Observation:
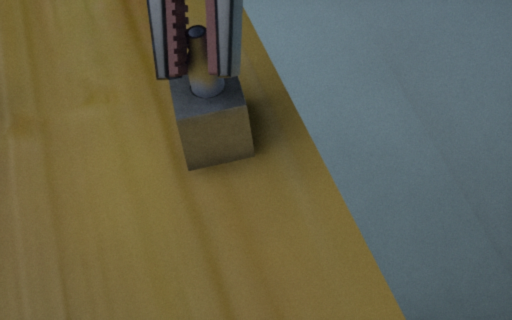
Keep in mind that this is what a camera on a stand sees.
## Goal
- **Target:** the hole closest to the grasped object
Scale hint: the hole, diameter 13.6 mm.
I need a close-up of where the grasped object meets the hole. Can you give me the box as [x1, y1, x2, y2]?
[140, 0, 260, 120]
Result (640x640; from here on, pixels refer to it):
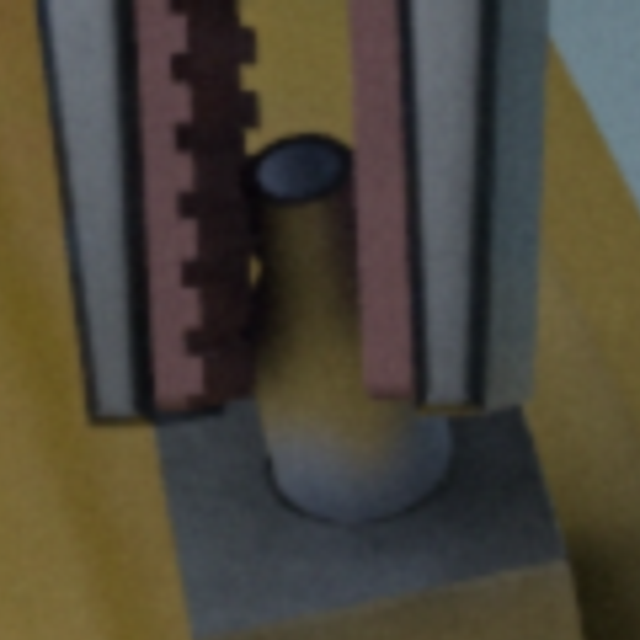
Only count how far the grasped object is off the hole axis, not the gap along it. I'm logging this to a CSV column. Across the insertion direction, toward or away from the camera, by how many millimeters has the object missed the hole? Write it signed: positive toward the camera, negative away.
1.7
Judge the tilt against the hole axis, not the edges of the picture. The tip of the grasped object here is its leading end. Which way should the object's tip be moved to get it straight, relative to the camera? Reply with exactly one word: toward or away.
toward
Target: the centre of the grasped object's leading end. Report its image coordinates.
(363, 460)
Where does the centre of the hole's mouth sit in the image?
(366, 457)
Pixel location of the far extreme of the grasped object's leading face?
(351, 401)
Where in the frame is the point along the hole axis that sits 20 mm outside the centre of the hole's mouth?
(317, 213)
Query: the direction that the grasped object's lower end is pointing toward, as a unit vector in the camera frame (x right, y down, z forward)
[0.12, 0.65, 0.75]
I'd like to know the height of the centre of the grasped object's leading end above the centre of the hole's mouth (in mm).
1.1 mm
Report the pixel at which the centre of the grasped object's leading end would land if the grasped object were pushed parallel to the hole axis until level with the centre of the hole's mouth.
(366, 473)
